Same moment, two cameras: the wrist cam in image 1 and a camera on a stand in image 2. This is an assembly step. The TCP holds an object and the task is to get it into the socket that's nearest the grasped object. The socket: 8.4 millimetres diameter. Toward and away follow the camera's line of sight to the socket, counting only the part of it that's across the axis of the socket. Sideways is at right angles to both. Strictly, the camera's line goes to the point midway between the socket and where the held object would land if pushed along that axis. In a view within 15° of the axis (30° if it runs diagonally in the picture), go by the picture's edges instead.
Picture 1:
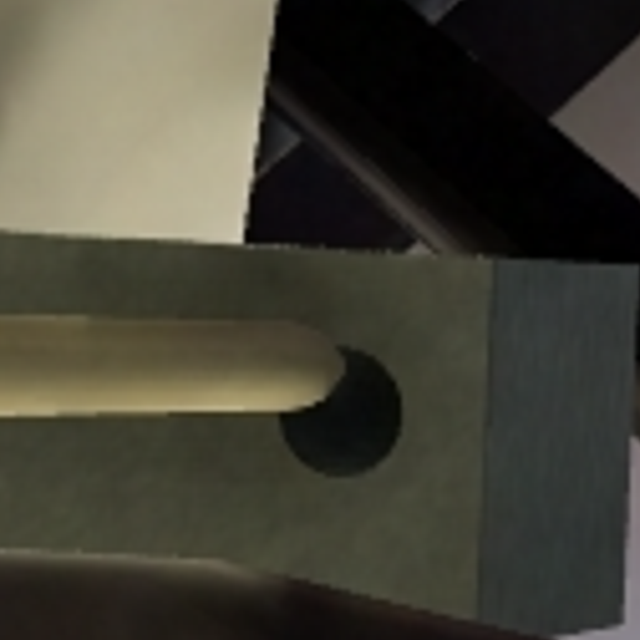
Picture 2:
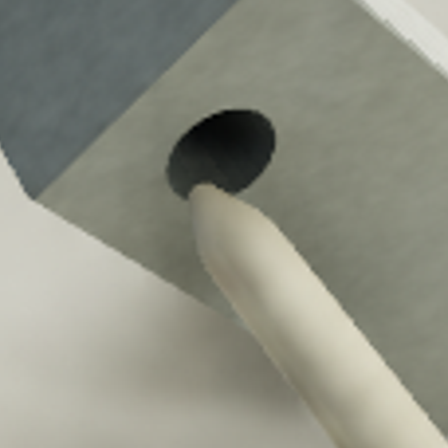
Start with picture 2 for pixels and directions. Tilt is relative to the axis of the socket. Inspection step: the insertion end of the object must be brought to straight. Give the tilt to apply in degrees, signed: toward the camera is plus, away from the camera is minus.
-7.4°
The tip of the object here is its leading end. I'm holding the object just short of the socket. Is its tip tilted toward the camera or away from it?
Toward the camera.
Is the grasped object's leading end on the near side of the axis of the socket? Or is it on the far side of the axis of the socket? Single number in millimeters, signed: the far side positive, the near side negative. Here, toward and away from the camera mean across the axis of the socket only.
+1.2
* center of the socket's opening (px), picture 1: (340, 411)
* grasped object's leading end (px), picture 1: (331, 365)
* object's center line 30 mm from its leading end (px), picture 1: (96, 365)
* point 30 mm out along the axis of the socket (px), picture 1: (167, 418)
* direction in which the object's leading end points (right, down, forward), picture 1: [0.59, 0.07, 0.80]
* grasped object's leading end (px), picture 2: (200, 193)
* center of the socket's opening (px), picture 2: (221, 156)
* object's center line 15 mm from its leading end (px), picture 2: (319, 352)
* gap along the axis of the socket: 0.7 mm
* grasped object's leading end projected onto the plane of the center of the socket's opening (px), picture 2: (195, 187)
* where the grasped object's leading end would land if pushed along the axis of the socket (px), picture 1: (335, 365)
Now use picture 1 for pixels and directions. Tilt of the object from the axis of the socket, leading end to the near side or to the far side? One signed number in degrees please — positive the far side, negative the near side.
-7.7
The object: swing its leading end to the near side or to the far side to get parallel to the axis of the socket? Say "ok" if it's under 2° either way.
far side
